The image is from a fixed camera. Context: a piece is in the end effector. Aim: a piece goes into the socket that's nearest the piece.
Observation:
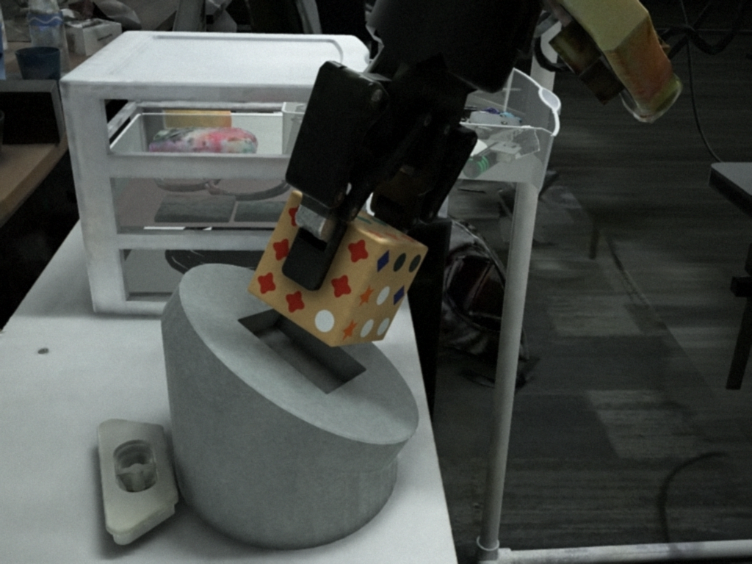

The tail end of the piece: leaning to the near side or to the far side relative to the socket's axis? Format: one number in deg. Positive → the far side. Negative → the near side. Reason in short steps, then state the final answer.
If it were straight, the piece would be seen about 70° from end-on
It's seen about 74° from end-on
Its tail end leans 74 - 70 = 4° to the far side, so its leading end points to the near side
=> 4

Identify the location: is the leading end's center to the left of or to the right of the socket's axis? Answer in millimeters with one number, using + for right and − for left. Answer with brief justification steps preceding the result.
Leading end at (316, 317), socket at (305, 346)
Gap along the axis ≈ 18.0 mm
Pushed straight in, it lands at (298, 343)
Its miss has a component of 7.0 px left
Scale that way ≈ 1.86 px/mm
Offset = 7.0 / 1.86 = 3.8 mm
=> -3.8

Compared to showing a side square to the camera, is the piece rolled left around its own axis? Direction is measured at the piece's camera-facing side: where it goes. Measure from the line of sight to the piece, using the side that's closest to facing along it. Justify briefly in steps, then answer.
Across its leading end, its midline runs from (276, 290) to (358, 344)
Square to the camera, that would run from (267, 293) to (365, 340)
So it's rolled about 26° left
=> Yes

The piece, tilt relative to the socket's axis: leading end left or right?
Right

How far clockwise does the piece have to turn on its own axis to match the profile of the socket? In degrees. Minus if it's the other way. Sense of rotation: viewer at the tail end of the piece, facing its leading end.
-10

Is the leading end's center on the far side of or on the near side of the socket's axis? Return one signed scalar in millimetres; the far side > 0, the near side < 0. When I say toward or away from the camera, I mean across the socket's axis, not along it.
-1.5

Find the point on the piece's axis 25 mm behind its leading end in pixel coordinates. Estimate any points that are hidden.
(336, 275)

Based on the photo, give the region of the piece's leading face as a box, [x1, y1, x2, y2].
[245, 290, 383, 348]

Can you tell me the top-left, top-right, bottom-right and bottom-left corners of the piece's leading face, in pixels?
(245, 290), (304, 290), (383, 341), (331, 348)

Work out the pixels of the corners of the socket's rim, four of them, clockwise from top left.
(236, 319), (287, 304), (367, 369), (326, 394)

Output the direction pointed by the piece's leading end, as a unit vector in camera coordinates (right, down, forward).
[-0.43, 0.88, 0.21]

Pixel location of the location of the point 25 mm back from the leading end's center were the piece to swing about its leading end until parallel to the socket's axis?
(341, 279)

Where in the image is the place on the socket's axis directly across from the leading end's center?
(322, 320)
